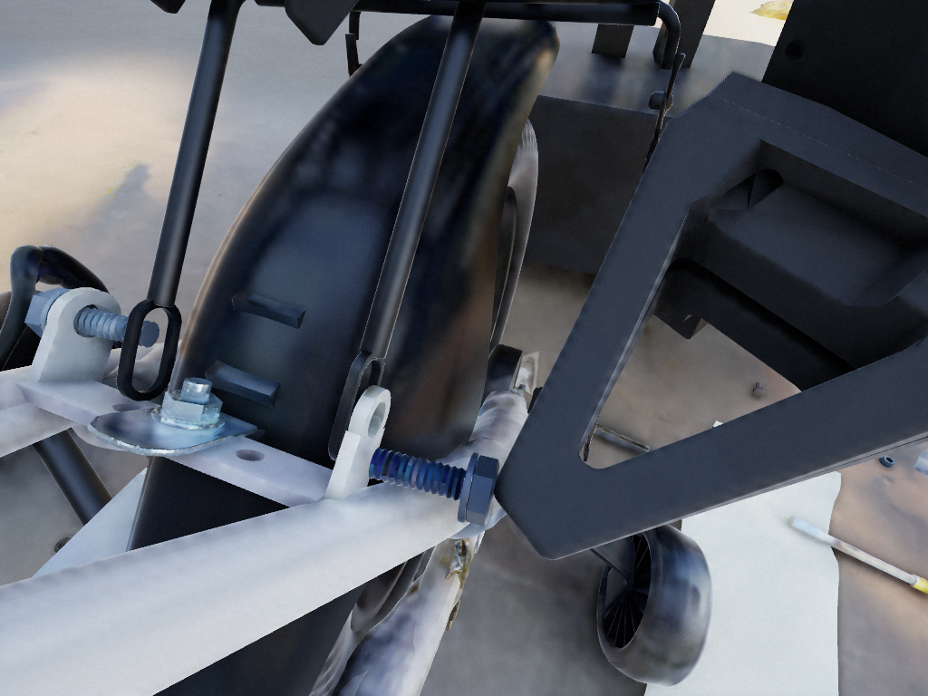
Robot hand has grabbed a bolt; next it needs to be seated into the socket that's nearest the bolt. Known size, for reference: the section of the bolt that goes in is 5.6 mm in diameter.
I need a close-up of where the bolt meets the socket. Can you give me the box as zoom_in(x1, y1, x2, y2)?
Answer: zoom_in(190, 290, 460, 560)
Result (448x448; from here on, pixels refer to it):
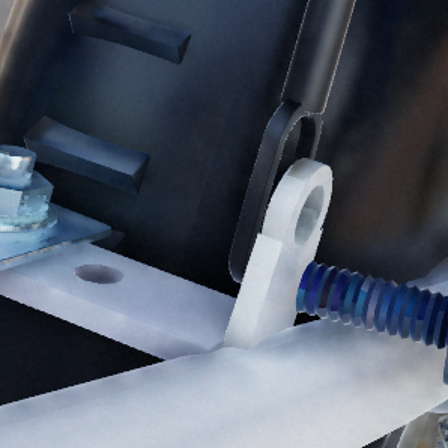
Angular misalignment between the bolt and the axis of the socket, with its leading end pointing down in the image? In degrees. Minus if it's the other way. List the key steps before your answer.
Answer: Leading end at (306, 286)
10 mm back along its center line: (393, 308)
If it were straight, that would be at (391, 315)
The difference has a component of 7.2 px up in the image
At about 9.75 px/mm, that's 7.2 / 9.75 = 0.7 mm
Its tail end leans asin(0.7 / 10) = 4° that way, so its leading end points down in the image
So: 4
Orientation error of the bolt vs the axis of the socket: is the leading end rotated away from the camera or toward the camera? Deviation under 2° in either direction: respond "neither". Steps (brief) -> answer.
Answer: If it were straight, the bolt would be seen about 73° from end-on
It's seen about 73° from end-on
Its tail end leans 73 - 73 = 0°
So: neither
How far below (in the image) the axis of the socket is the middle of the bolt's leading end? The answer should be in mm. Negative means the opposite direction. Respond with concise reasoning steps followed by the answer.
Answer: Leading end at (306, 286), socket at (309, 215)
Gap along the axis ≈ 2.7 mm
Pushed straight in, it lands at (284, 278)
Its miss has a component of 68.1 px down in the image
Scale that way ≈ 9.25 px/mm
Offset = 68.1 / 9.25 = 7.4 mm
So: 7.4
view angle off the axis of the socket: 72°
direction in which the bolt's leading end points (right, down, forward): [-0.97, -0.20, 0.16]
